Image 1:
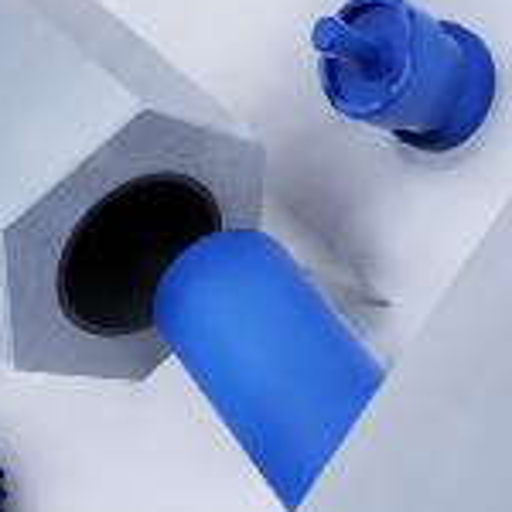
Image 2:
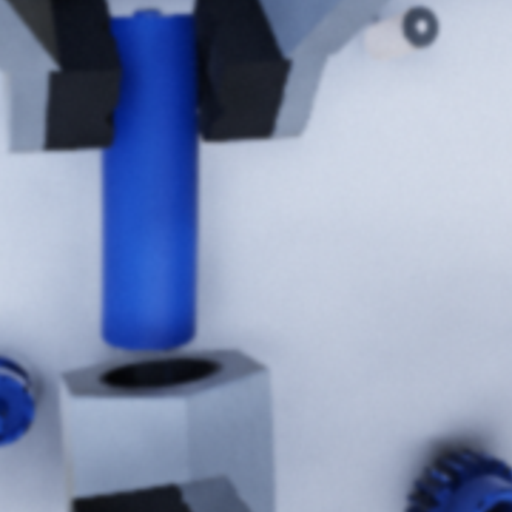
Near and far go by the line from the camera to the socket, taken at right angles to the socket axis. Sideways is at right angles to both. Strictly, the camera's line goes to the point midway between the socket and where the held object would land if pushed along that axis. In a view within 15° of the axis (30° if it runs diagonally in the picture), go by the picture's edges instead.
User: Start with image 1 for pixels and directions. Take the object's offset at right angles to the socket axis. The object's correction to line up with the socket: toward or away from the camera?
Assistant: Toward

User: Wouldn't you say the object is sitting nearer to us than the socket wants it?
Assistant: No

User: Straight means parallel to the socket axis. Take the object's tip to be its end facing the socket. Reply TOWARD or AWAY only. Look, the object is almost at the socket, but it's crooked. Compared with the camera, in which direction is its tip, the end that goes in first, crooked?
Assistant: AWAY

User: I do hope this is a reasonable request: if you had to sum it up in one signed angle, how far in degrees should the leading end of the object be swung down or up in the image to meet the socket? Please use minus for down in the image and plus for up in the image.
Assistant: -7°

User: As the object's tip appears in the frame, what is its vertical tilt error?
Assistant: Tip tilted up
